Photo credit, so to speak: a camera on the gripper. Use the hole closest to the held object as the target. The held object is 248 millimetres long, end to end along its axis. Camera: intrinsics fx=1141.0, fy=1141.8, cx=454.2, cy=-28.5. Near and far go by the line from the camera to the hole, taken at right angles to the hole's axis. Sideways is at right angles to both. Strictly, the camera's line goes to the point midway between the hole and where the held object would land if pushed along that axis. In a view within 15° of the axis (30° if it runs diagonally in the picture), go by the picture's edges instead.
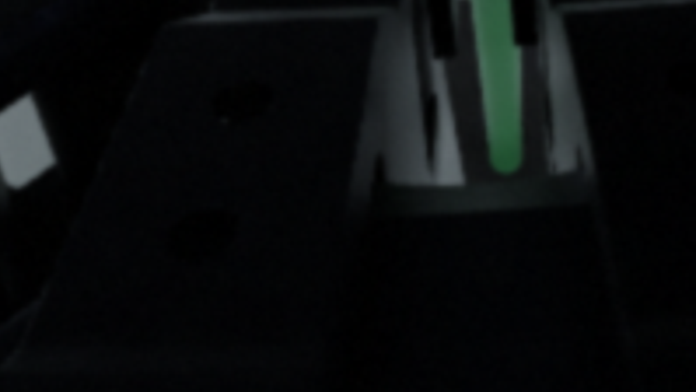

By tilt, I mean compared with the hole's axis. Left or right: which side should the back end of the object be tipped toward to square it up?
Left

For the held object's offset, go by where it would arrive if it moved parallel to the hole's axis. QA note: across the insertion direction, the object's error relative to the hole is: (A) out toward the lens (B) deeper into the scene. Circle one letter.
A

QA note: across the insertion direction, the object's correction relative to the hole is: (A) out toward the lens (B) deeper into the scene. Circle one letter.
B

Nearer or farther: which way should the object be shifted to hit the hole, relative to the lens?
Farther

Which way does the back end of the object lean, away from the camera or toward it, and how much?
Toward the camera, 6 degrees.

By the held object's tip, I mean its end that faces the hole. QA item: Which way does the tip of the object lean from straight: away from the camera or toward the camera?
The tip leans 6° away from the camera.
